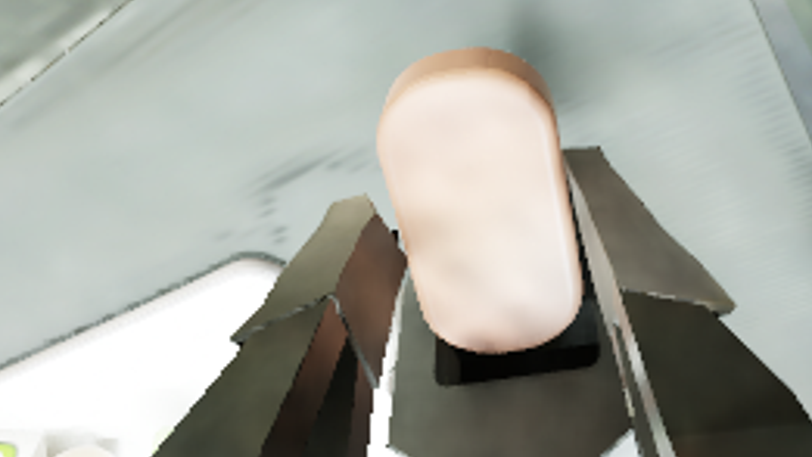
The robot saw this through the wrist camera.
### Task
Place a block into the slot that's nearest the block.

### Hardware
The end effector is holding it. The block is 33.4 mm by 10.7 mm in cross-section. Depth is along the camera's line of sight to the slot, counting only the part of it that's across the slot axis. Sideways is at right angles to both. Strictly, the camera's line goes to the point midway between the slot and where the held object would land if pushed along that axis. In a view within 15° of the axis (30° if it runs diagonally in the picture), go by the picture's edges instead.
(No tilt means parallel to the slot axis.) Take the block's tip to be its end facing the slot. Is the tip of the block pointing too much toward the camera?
Yes

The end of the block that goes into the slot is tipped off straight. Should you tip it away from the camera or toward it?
away

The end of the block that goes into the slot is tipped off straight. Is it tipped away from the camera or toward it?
toward

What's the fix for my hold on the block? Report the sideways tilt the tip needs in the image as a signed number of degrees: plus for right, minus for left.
8°

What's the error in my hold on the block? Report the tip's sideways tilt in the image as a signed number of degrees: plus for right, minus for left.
-8°
